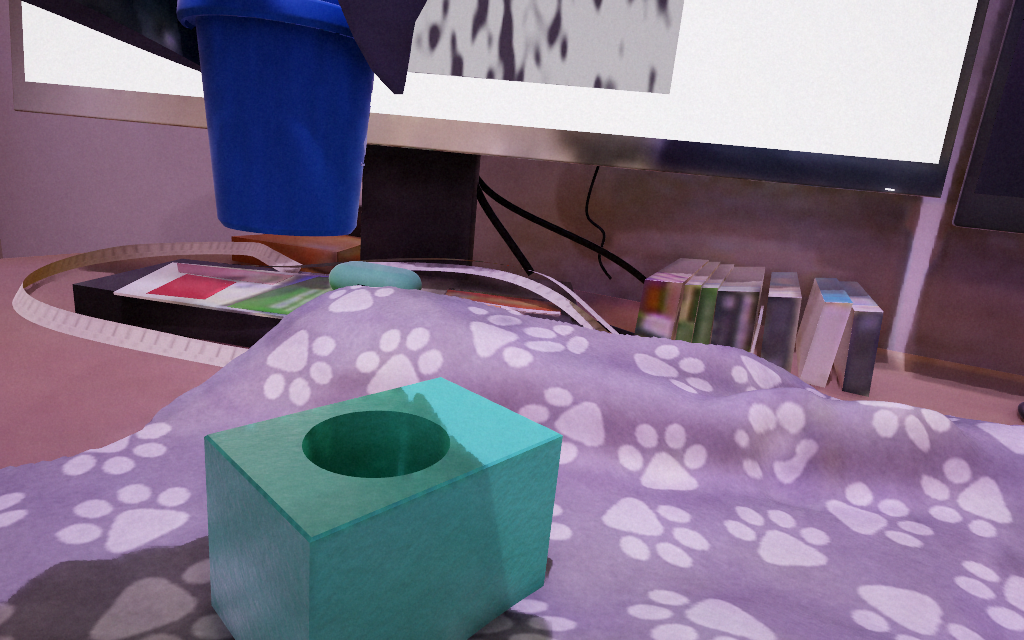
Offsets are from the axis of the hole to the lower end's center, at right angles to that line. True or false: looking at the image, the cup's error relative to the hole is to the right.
False
